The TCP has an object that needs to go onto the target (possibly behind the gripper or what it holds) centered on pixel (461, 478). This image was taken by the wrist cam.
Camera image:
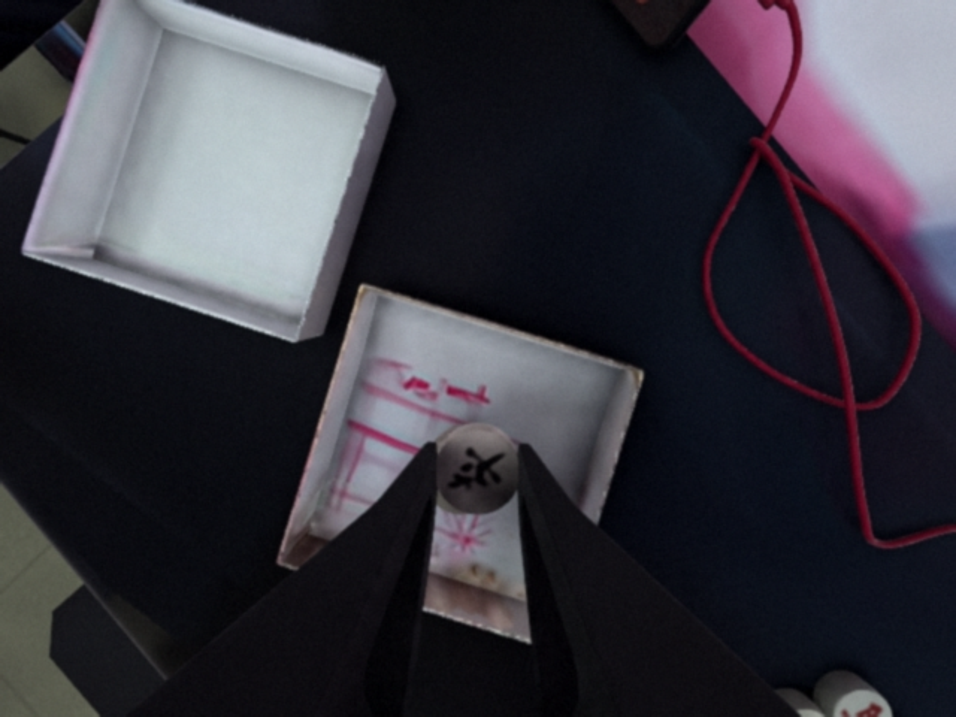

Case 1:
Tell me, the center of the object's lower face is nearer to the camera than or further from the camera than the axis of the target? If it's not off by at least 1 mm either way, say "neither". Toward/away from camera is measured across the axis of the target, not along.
Nearer
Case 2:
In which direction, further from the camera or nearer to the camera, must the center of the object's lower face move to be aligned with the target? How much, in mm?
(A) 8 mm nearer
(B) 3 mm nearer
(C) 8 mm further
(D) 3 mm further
C
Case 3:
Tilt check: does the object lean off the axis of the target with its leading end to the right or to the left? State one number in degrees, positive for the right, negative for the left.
0
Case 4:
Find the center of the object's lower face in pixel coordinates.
(478, 461)
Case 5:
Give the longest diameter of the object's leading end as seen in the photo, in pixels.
80 px
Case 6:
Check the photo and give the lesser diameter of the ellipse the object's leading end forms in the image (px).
78 px
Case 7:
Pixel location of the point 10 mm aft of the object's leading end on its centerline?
(477, 472)
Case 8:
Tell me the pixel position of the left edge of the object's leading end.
(438, 457)
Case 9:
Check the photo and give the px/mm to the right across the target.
2.9
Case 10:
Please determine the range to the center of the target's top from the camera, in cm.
12.9 cm
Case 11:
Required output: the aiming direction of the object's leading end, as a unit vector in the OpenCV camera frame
[0.01, -0.02, 1.00]
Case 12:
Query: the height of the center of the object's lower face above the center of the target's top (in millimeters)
6 mm
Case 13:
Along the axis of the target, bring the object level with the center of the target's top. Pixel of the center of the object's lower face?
(478, 456)
